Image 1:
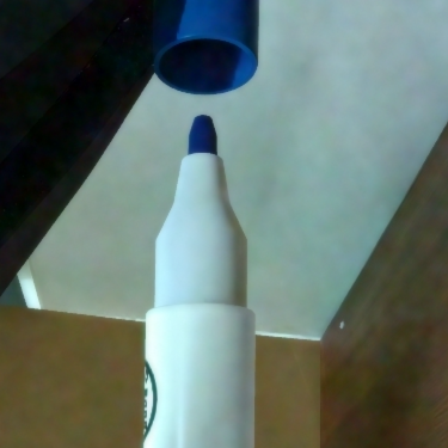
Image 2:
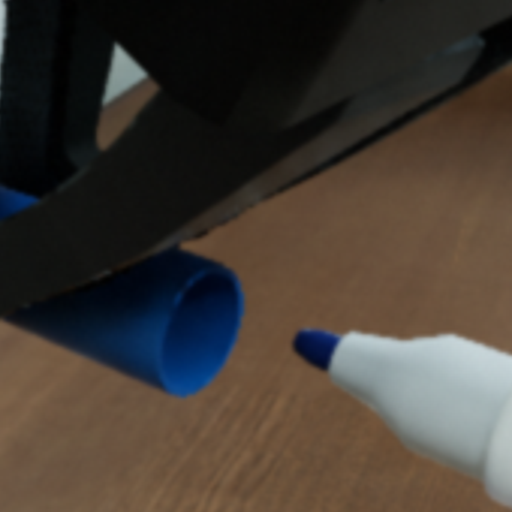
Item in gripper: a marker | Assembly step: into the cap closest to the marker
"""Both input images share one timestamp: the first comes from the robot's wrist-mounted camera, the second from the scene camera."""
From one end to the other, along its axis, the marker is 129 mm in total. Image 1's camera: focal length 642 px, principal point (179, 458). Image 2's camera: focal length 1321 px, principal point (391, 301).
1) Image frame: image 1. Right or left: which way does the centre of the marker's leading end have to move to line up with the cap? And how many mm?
0 mm
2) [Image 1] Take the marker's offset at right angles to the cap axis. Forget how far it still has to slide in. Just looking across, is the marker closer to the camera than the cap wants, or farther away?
closer
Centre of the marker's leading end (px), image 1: (202, 114)
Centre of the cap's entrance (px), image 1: (205, 67)
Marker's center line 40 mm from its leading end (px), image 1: (199, 402)
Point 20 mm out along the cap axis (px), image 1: (202, 206)
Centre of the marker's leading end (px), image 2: (294, 338)
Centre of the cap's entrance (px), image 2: (201, 331)
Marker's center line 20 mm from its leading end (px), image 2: (454, 401)
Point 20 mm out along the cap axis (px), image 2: (355, 392)
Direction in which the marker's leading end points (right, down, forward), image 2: [-0.85, -0.31, 0.42]
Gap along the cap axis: 9 mm
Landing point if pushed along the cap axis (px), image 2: (227, 312)
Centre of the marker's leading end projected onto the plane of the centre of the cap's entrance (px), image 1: (204, 47)
